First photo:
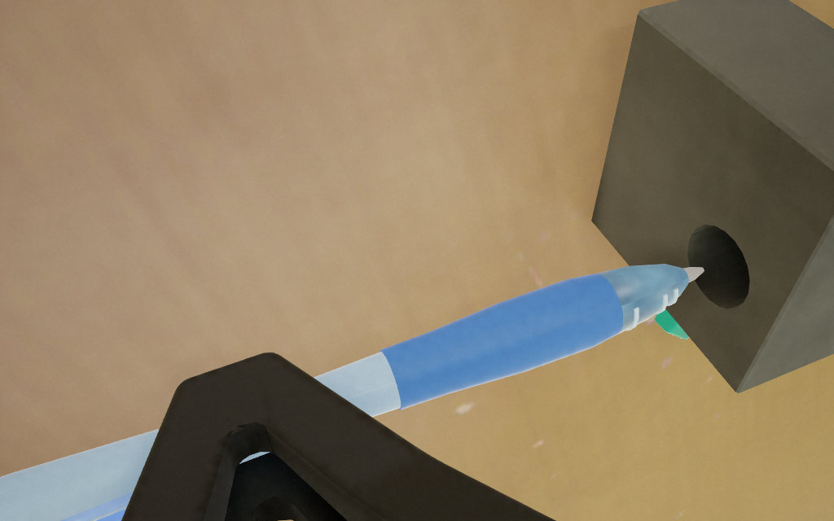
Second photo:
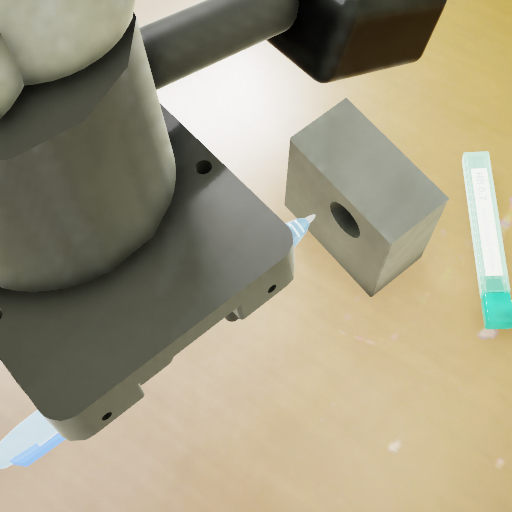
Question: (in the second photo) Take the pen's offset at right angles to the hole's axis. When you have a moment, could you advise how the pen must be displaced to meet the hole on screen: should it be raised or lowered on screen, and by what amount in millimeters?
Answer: Lowered, 8 mm
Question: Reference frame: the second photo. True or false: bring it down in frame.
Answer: True
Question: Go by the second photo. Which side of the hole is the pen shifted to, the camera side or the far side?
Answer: The camera side, 2 mm.
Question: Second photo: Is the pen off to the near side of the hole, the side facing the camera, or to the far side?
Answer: near
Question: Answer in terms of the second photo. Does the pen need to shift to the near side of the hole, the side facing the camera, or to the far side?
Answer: far
